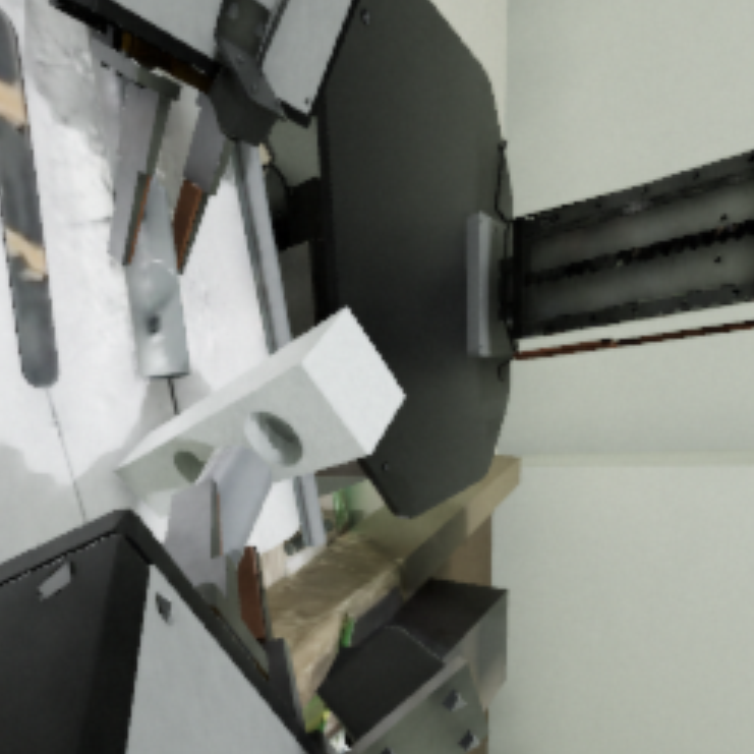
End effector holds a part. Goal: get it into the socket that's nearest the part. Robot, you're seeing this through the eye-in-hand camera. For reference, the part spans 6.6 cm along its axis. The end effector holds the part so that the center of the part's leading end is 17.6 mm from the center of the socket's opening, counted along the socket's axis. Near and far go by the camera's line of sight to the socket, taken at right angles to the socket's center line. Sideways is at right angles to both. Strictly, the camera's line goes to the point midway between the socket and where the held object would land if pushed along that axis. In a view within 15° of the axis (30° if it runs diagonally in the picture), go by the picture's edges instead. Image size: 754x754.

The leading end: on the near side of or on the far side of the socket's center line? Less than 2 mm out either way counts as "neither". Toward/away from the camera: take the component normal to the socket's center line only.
far side
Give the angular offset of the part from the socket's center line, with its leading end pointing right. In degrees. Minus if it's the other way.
-8
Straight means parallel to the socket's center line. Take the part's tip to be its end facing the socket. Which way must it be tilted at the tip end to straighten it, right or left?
right
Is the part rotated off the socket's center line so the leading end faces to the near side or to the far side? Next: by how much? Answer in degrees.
13 degrees to the far side
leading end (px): (241, 472)
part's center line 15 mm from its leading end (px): (230, 495)
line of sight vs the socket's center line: 51 degrees
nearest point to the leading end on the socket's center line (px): (251, 467)
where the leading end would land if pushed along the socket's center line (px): (262, 445)
